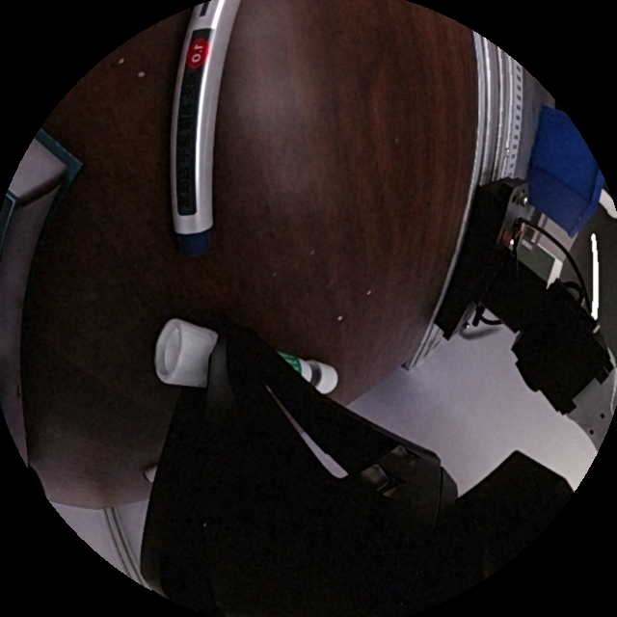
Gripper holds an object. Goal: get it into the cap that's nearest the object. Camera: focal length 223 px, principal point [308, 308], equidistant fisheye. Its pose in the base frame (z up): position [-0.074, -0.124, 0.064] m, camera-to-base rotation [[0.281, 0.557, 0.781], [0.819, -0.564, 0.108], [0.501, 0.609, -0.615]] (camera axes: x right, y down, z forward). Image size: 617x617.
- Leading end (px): [300, 374]
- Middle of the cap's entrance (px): [307, 375]
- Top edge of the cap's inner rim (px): [310, 361]
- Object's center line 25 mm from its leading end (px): [271, 370]
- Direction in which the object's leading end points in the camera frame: [0.47, 0.31, 0.82]
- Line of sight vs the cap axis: 33°
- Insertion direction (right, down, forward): [0.53, 0.35, 0.77]
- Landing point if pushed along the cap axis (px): [310, 376]
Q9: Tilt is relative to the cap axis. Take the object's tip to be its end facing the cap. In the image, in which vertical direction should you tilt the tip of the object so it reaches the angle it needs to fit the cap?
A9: Down
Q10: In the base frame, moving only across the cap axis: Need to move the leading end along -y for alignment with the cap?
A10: Yes
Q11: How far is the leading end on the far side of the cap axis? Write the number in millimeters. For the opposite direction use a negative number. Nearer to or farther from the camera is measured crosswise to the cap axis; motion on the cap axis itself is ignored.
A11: -2
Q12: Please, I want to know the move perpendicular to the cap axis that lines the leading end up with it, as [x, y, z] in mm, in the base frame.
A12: [0.5, -1.5, -1.9]
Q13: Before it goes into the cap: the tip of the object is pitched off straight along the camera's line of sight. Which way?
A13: Away from the lens
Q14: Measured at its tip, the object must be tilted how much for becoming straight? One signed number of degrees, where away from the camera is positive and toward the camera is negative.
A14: -4°
